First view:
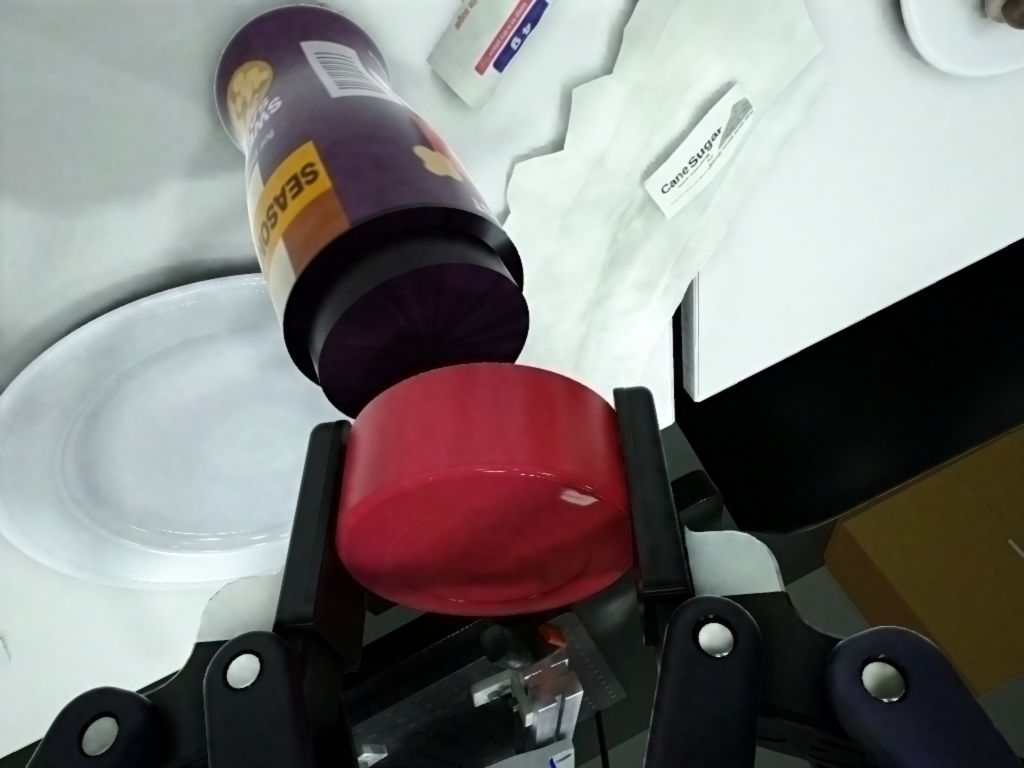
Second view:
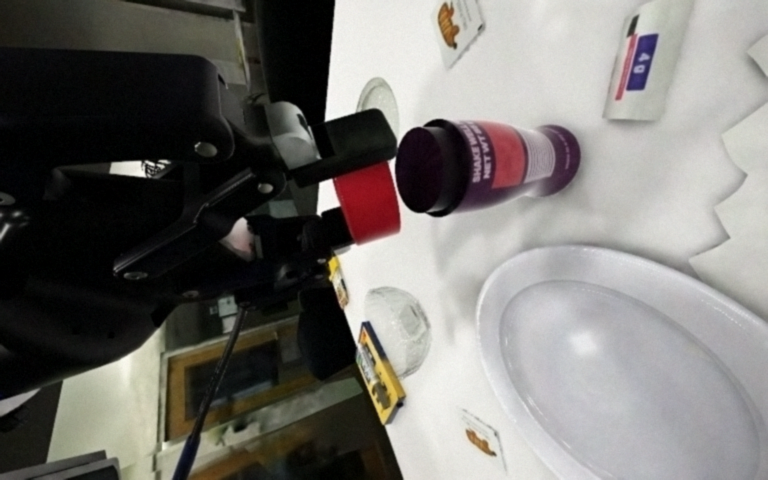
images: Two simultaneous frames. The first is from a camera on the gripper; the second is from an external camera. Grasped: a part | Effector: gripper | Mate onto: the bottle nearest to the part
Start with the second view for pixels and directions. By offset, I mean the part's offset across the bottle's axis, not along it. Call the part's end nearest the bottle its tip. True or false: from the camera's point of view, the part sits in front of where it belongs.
True
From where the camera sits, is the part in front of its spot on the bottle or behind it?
in front
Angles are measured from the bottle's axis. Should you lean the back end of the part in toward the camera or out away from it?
toward
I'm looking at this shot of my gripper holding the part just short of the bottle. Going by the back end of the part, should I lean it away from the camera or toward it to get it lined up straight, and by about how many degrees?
Toward the camera, 18°
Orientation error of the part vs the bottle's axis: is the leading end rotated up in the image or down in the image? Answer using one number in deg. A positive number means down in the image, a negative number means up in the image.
-11
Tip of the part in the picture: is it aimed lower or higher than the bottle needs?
higher
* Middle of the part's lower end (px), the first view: x=488, y=454
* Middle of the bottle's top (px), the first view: x=429, y=352
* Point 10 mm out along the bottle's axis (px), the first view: x=446, y=389
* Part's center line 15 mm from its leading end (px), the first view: x=489, y=528
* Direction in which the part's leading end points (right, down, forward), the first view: [-0.03, -0.75, 0.66]
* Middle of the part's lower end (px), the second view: x=382, y=181
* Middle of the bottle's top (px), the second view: x=415, y=172
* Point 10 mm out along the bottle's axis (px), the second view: x=399, y=173
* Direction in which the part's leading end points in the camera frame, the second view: [0.95, -0.30, 0.10]
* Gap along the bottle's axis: 22.5 mm
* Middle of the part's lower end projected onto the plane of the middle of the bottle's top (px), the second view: x=423, y=178
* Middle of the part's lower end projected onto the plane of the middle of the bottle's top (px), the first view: x=445, y=367
